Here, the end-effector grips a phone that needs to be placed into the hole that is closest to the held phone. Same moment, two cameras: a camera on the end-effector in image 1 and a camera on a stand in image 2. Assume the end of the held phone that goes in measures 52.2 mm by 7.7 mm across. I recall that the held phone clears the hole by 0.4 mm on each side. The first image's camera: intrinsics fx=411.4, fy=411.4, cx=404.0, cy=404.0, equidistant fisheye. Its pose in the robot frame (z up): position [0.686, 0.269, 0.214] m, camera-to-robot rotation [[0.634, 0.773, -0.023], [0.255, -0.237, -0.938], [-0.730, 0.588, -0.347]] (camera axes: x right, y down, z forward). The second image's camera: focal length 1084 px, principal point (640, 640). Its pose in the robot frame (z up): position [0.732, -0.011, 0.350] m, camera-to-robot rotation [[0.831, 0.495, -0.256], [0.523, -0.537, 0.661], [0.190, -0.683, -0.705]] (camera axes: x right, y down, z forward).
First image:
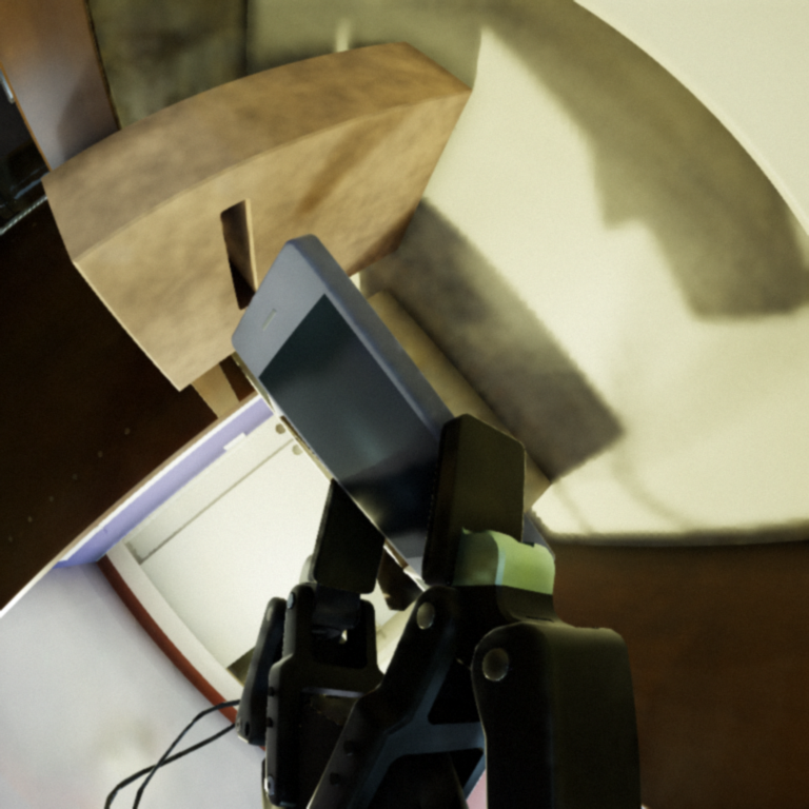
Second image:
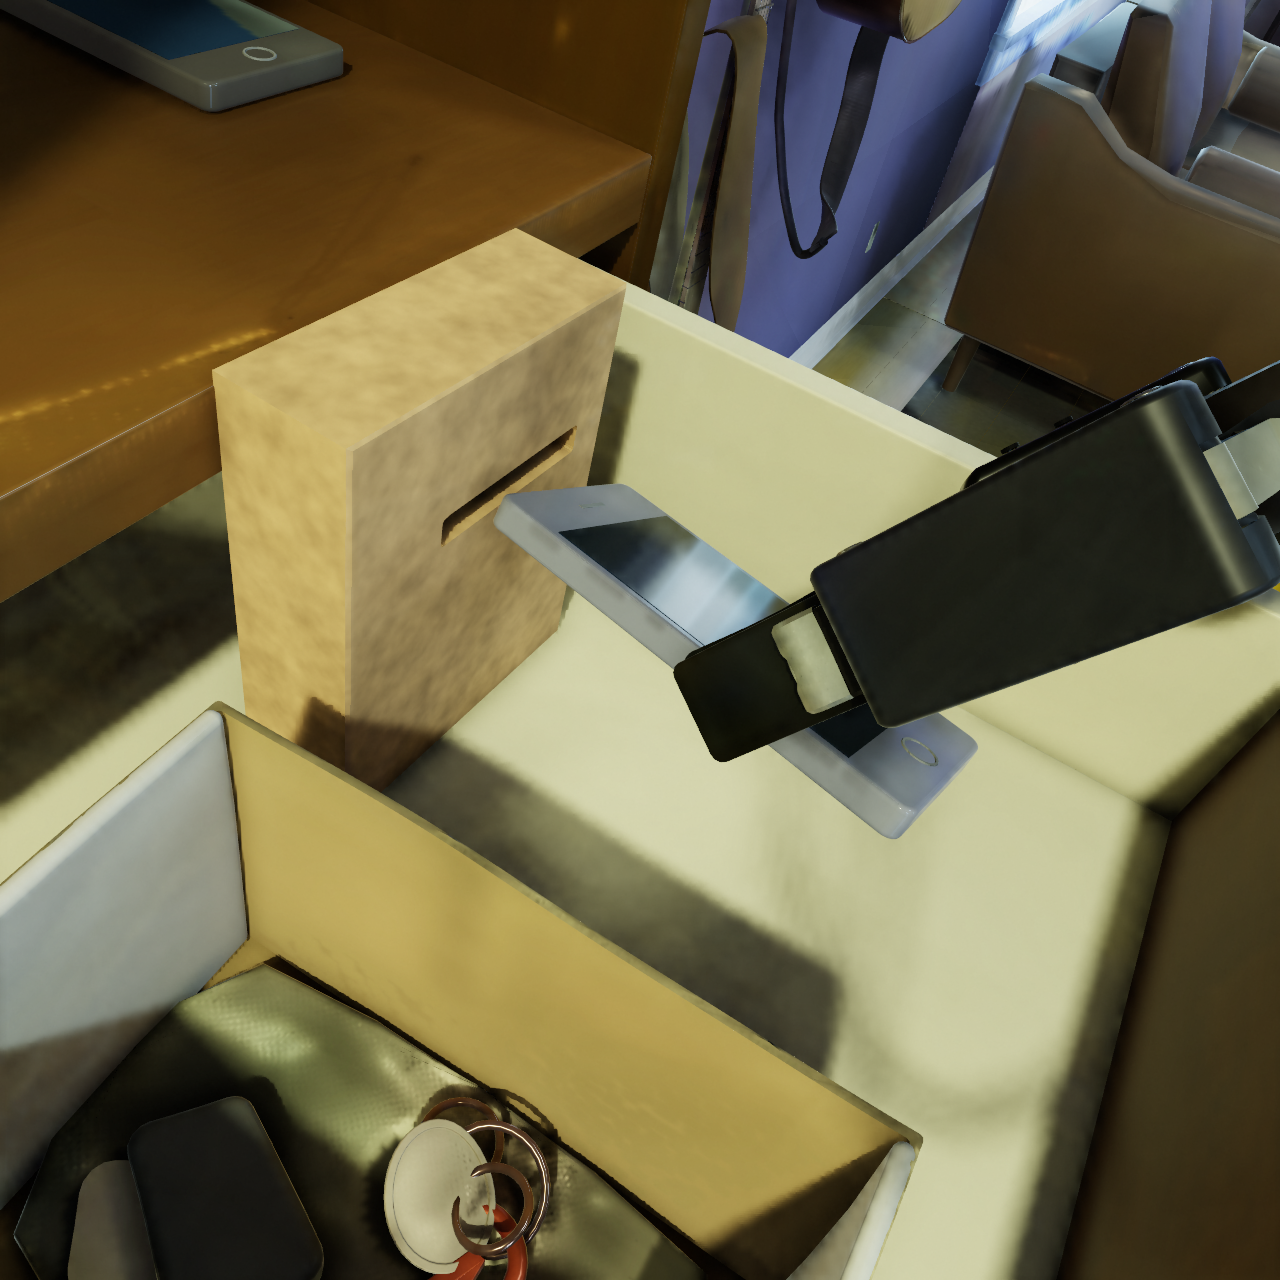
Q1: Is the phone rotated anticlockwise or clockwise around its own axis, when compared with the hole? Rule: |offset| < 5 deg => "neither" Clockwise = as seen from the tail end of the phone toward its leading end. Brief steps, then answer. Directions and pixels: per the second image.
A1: Across its leading end, its midline runs from (553, 512) to (566, 485)
Matched to the hole, that would run from (557, 511) to (563, 486)
So it's rolled about 22° clockwise
=> clockwise
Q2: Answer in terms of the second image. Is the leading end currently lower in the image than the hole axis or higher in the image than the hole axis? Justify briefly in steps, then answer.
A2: Leading end at (560, 499), hole at (512, 482)
Gap along the axis ≈ 12.3 mm
Pushed straight in, it lands at (518, 475)
Its miss has a component of 9.0 px toward the top of the picture
Scale that way ≈ 4.18 px/mm
Offset = 9.0 / 4.18 = 2.2 mm
=> higher
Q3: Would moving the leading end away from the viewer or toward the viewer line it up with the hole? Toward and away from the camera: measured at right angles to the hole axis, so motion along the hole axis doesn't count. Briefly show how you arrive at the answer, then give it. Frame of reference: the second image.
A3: The second image: leading end at (560, 499), hole at (512, 482)
The first image: leading end at (261, 290), hole at (242, 263)
Let g be the gap along the axis, d the offset away from the second image's camera, and s the offset downward in the second image
s ≈ -2.2 mm
In the second image it looks 11.6 mm out along the axis: 0.91 g + 0.42 d = 11.6
In the first image it looks -0.4 mm across the axis (right is positive): 0.84 d + 0.54 s = -0.4
Solving: g = 12.3 mm, d = 0.9 mm
=> toward
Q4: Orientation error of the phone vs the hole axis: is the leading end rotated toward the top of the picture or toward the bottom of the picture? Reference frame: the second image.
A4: up
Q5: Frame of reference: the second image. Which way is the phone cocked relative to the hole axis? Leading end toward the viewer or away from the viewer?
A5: away
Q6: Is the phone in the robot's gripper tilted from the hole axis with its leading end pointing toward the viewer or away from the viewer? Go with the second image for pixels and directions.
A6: away
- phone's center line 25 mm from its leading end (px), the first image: (314, 360)
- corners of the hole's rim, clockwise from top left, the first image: (219, 212), (249, 197), (259, 298), (239, 311)
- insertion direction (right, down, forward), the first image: [-0.63, -0.77, 0.02]
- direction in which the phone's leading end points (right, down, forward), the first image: [-0.60, -0.79, -0.13]
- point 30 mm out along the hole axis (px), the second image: (616, 541)
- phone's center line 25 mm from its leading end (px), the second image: (638, 558)
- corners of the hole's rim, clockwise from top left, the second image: (443, 519), (577, 423), (572, 450), (440, 548)
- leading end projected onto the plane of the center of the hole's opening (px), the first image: (239, 261)
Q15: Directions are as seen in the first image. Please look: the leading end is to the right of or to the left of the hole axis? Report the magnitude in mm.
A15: left, 0.4 mm
